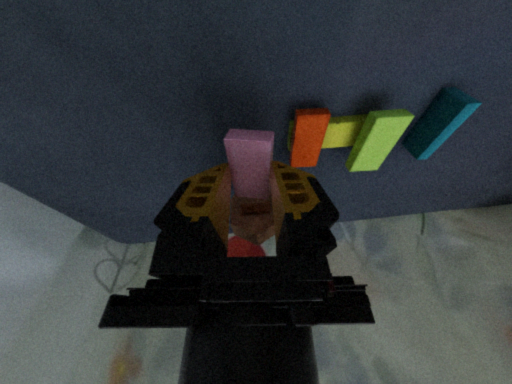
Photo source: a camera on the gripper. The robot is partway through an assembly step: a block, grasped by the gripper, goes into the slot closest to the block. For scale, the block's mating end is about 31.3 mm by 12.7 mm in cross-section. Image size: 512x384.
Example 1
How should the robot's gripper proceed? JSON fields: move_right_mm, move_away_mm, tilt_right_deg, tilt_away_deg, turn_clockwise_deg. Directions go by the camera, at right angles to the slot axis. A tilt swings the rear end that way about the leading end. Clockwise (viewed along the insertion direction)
{"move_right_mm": 0.3, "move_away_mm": -0.4, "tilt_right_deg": -2, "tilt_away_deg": -1, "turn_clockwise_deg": -12}
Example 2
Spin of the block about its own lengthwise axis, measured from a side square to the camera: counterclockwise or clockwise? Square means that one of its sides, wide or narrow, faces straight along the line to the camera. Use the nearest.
clockwise
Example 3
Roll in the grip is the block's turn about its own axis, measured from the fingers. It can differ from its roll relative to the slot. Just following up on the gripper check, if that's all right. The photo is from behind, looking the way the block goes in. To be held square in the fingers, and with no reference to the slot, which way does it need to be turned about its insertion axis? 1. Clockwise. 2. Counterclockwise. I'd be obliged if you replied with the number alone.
2
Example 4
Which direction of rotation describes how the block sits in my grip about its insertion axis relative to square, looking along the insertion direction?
Clockwise
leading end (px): (253, 193)
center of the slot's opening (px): (255, 208)
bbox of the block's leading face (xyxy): [235, 186, 270, 200]
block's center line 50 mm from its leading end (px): (250, 150)
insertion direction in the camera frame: [0.05, 0.60, 0.80]
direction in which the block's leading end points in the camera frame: [0.03, 0.61, 0.79]
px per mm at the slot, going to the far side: 0.8
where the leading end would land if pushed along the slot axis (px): (254, 208)
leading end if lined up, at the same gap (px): (253, 193)
